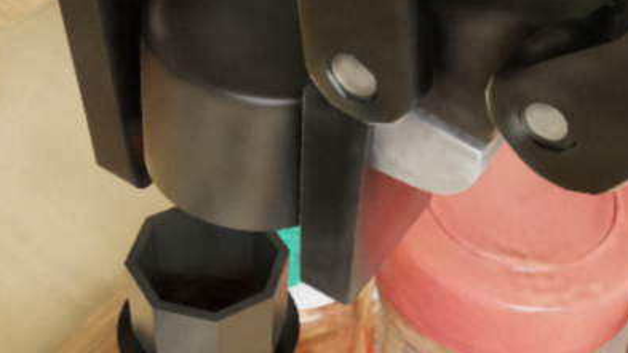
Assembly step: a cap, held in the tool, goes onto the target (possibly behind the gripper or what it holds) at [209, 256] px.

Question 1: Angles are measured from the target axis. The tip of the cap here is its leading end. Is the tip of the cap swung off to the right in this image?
No.
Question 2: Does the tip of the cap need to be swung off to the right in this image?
Yes.
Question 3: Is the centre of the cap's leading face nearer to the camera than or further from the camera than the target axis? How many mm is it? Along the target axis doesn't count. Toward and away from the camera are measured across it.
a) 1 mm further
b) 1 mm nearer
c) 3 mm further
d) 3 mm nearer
a
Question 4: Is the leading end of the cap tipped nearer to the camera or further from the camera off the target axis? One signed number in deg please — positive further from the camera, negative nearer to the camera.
-4
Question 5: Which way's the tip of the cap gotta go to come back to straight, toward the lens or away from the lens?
Away
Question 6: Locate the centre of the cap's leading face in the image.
(254, 155)
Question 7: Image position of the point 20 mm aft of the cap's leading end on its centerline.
(266, 22)
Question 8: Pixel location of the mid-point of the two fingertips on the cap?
(268, 187)
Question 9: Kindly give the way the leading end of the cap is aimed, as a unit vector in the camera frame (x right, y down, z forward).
[-0.23, 0.68, 0.70]
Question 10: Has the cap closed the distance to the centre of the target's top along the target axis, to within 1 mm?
No
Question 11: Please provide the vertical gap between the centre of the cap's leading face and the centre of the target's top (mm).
19 mm
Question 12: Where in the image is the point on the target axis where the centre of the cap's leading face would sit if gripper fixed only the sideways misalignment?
(206, 160)
